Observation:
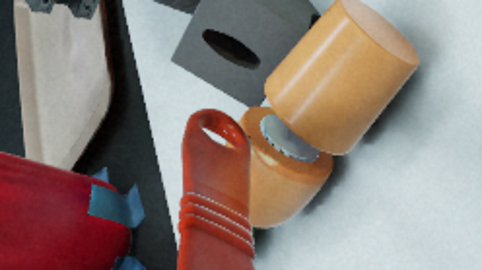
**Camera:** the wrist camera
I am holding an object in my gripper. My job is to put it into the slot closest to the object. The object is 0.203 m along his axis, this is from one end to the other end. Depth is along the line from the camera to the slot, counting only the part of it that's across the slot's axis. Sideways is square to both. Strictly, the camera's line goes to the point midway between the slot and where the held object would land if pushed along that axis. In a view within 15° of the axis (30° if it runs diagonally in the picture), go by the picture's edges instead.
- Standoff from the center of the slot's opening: 33.4 mm
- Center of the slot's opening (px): (231, 49)
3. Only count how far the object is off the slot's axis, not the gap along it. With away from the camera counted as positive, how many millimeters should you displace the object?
-9.7 mm
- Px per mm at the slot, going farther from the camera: 2.6
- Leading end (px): (216, 118)
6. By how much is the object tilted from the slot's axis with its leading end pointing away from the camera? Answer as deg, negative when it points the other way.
9
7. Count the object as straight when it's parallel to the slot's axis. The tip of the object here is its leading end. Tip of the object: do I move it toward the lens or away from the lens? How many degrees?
Toward the lens, 9°
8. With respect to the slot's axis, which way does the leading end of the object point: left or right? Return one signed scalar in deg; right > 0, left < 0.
-10
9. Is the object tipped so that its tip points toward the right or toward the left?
Its tip points toward the left.
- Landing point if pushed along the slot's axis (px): (233, 77)
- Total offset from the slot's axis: 10.8 mm
